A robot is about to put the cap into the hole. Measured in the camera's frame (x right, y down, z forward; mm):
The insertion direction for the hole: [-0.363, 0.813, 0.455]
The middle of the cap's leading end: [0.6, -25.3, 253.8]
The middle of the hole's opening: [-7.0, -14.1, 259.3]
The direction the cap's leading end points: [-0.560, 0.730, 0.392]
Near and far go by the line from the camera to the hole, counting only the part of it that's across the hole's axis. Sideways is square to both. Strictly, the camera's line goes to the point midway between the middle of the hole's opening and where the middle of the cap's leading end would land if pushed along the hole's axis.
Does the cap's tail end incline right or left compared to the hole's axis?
Right

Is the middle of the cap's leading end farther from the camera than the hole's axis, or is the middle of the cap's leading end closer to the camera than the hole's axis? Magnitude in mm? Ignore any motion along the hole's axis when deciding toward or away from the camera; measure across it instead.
Farther, 1.0 mm

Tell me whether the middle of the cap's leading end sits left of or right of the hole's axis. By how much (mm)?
Right, 2.3 mm

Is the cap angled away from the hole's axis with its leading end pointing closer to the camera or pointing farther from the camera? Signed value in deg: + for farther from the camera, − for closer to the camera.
-3
